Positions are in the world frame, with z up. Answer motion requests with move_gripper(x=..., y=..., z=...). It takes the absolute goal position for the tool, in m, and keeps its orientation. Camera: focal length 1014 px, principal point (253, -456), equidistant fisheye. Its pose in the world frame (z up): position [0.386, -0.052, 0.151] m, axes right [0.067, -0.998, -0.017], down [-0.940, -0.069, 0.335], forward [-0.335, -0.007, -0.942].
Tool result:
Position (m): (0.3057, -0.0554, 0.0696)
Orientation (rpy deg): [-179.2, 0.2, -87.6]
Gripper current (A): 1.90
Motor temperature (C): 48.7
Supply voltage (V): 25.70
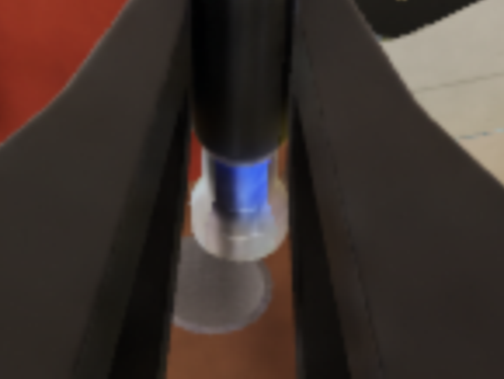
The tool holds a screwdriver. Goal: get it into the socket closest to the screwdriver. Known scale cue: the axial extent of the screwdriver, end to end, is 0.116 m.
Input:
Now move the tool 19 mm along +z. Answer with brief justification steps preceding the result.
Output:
Now at (0.3057, -0.0554, 0.0696)
Move by (0.0000, 0.0000, 0.0190)
x: 0.3057 + 0.0000 = 0.3057
y: -0.0554 + 0.0000 = -0.0554
z: 0.0696 + 0.0190 = 0.0886
Answer: move_gripper(x=0.3057, y=-0.0554, z=0.0886)
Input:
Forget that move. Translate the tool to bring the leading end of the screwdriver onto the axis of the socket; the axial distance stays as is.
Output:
move_gripper(x=0.3057, y=-0.0523, z=0.0640)
